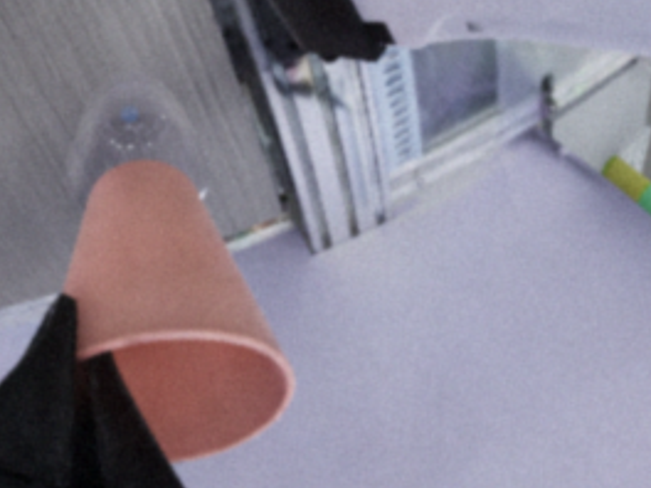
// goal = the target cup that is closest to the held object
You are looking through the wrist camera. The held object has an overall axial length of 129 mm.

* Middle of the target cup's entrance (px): (138, 178)
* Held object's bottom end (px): (143, 206)
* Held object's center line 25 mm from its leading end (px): (146, 234)
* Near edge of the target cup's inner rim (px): (132, 118)
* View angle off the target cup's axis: 34°
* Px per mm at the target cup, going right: 1.7
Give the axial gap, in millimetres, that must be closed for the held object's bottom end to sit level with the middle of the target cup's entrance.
Can't tell exactly from this far: about 5 to 33 mm. A closer look would settle it.
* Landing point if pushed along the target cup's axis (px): (141, 185)
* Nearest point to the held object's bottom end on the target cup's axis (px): (140, 199)
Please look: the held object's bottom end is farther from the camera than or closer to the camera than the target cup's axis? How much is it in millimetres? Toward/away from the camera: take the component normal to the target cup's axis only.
5.2 mm farther
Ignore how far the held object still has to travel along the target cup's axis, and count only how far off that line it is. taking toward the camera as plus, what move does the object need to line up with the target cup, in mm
+5.2 mm
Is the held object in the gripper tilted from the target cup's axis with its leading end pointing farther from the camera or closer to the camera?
Farther
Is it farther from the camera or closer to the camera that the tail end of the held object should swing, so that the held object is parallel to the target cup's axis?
Farther
